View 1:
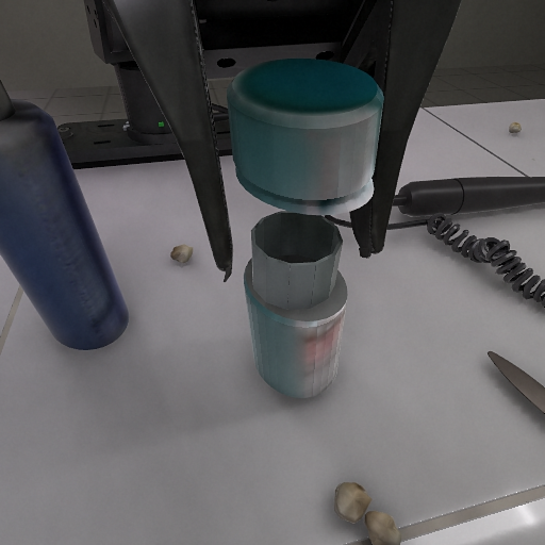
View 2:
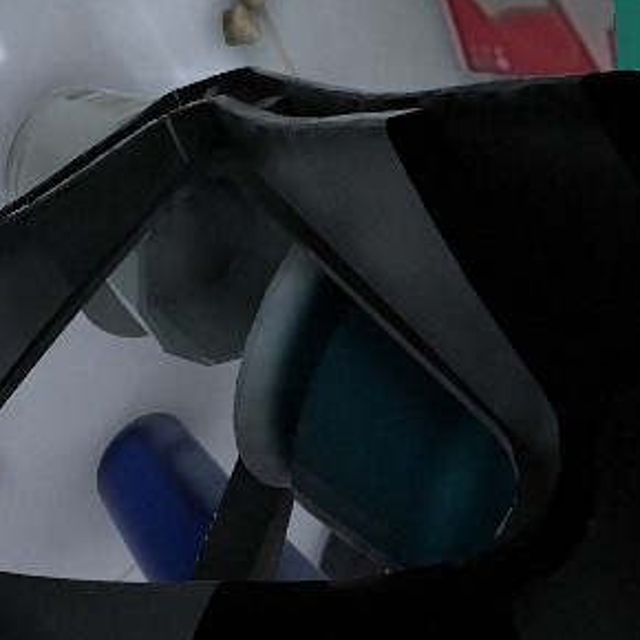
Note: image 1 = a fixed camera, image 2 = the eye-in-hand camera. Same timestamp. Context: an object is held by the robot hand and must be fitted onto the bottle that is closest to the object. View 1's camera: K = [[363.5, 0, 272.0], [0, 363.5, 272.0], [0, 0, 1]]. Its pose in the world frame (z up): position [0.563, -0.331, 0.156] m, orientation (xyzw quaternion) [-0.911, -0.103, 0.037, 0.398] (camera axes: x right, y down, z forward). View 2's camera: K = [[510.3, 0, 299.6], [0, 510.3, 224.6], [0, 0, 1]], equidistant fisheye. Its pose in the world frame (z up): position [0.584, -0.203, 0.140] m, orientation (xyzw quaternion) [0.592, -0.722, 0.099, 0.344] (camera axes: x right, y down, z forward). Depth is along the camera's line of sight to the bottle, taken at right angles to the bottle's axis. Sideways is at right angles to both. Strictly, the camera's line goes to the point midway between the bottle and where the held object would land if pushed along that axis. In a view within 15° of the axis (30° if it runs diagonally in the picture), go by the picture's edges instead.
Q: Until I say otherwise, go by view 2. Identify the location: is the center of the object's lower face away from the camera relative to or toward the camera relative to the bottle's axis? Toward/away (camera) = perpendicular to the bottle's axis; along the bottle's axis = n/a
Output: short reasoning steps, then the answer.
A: View 2: leading end at (376,325), bottle at (237,270)
View 1: leading end at (302,173), bottle at (296,235)
Let g be the gap along the axis, d the offset away from view 2's camera, and s the offset downward in view 2
s ≈ -2.9 mm
In view 2 it looks 16.2 mm out along the axis: 0.62 g + 0.79 d + 0.03 s = 16.2
In view 1 it looks 17.7 mm out along the axis: 0.8 g - 0.37 d + 0.48 s = 17.7
Solving: g = 24.5 mm, d = 1.4 mm
So: Away
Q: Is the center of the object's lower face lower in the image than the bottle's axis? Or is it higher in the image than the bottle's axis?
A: Higher
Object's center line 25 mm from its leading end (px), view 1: (310,76)
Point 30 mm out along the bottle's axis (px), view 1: (302,149)
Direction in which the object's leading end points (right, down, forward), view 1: [-0.01, 0.73, 0.69]
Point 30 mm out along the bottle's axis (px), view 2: (393,366)
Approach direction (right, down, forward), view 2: [-0.61, -0.26, 0.74]
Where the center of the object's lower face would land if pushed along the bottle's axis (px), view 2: (254,257)
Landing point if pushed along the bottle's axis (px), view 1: (297,241)
